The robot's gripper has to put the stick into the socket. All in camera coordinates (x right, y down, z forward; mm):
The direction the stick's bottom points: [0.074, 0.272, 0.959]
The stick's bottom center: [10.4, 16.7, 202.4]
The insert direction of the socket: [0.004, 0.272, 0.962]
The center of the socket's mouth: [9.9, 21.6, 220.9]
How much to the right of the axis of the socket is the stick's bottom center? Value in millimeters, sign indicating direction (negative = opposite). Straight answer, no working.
0.6

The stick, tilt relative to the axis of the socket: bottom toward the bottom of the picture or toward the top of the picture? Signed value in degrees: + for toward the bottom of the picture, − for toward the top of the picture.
0

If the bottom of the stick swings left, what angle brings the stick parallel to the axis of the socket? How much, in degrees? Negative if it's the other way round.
4

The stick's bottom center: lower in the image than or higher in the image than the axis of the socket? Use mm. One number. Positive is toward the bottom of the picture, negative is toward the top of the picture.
0.3
